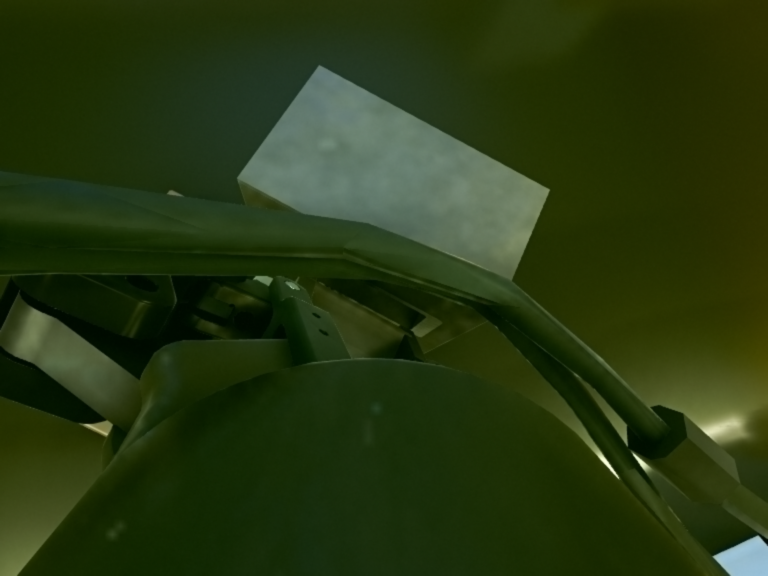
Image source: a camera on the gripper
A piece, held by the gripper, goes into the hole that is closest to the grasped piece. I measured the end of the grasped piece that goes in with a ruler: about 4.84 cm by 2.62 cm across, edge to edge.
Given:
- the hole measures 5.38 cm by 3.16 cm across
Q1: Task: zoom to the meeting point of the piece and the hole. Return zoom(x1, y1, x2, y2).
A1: zoom(200, 170, 470, 440)
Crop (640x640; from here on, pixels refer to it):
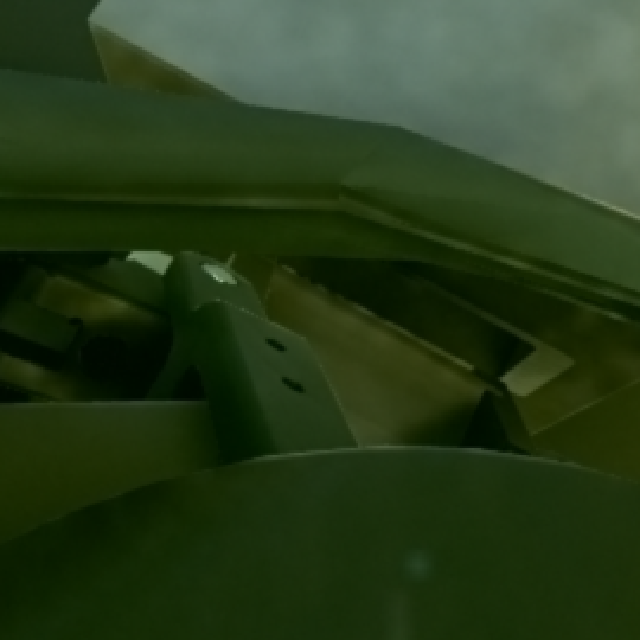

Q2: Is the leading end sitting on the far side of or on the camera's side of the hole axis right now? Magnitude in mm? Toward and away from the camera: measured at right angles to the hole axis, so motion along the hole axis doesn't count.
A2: camera's side, 7.8 mm

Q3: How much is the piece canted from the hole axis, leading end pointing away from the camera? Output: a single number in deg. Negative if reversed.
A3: 4

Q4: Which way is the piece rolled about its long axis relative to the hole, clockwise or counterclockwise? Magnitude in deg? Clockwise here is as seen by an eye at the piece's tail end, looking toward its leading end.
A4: clockwise, 11°

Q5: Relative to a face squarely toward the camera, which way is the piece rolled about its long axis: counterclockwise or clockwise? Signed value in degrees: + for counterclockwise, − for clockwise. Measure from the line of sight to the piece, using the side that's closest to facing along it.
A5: -9

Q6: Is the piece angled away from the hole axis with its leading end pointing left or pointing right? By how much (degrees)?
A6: left, 1°
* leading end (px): (367, 335)
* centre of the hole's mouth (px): (388, 296)
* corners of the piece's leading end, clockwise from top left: (263, 245), (510, 392), (455, 410), (236, 283)
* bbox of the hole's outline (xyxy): [259, 198, 538, 380]
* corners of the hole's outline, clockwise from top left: (259, 198), (538, 347), (498, 380), (261, 252)
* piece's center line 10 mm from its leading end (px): (341, 385)
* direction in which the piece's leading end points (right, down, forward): [0.42, -0.83, 0.38]
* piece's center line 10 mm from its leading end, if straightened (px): (340, 385)
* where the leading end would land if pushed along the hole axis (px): (395, 286)
